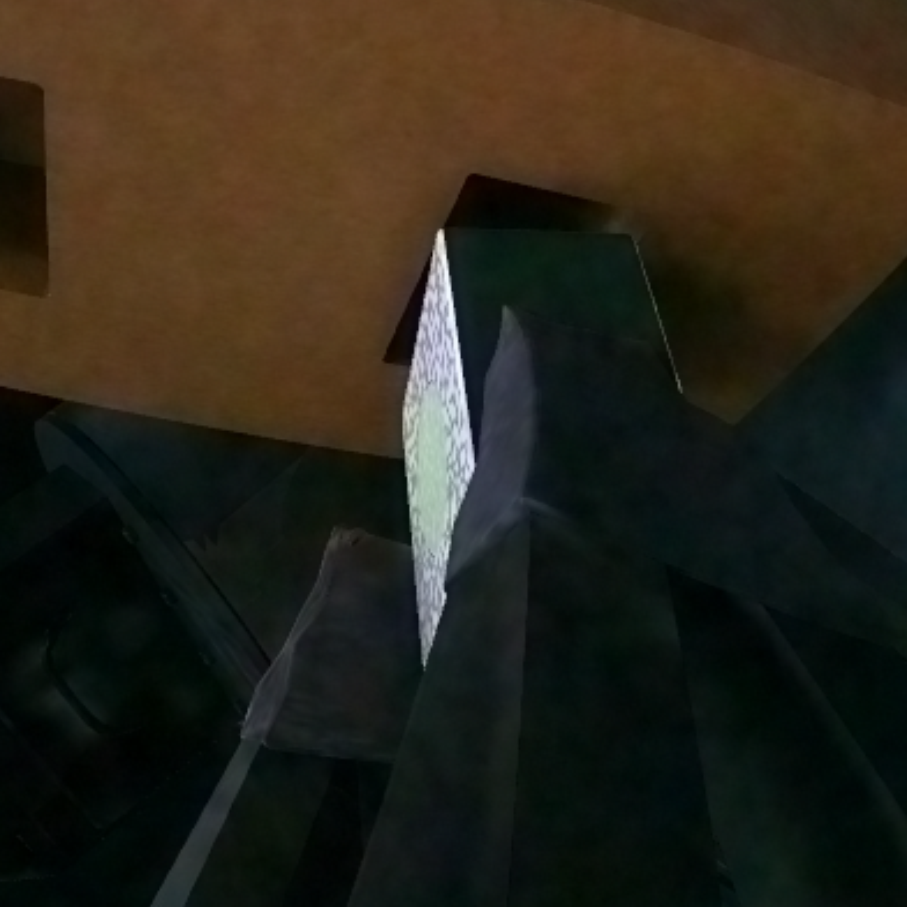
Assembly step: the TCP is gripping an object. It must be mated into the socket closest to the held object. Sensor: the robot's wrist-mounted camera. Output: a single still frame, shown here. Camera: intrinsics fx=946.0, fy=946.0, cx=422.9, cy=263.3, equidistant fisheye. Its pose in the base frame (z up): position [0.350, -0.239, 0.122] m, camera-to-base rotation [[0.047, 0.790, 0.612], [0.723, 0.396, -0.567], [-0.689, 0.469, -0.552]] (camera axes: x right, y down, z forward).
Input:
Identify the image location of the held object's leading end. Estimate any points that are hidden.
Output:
(505, 329)
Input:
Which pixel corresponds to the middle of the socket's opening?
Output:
(506, 296)
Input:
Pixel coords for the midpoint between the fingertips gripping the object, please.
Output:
(446, 439)
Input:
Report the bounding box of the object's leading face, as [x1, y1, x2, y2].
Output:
[400, 219, 633, 413]
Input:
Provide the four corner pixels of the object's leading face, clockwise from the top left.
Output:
(438, 219), (633, 225), (555, 412), (400, 413)
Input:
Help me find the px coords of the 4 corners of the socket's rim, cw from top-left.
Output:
(468, 172), (657, 215), (533, 387), (380, 361)
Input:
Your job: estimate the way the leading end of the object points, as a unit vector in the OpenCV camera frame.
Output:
[-0.08, -0.75, 0.66]
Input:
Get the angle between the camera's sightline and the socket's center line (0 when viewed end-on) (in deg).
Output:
53°
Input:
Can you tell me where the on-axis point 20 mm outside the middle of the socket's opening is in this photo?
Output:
(511, 442)
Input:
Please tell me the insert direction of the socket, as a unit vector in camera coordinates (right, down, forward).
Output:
[0.02, -0.78, 0.63]
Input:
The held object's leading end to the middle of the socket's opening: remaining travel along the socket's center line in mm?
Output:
5 mm
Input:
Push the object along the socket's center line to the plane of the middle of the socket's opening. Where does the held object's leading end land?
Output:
(504, 295)
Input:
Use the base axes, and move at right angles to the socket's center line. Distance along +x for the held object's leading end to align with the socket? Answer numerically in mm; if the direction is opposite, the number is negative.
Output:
0
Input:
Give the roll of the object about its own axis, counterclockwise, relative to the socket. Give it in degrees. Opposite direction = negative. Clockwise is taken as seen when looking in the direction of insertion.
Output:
9
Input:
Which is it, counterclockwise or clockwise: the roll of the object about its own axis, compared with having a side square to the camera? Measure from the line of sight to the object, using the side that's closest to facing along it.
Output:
clockwise
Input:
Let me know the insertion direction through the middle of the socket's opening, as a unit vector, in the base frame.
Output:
[-0.23, -0.65, -0.73]
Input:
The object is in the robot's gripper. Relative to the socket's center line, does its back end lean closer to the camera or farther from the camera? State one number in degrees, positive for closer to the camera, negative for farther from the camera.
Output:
2
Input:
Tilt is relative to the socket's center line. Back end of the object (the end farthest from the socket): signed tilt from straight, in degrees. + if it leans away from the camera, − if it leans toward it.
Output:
-2°
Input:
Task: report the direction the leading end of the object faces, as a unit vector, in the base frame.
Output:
[-0.19, -0.73, -0.66]
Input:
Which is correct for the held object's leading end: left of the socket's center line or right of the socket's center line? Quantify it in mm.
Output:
0 mm
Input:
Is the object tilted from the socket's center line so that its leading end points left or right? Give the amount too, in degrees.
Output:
left, 6°
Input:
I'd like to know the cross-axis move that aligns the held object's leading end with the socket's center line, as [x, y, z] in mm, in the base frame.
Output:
[0.1, 0.2, -0.2]
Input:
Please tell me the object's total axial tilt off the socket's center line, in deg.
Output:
6°
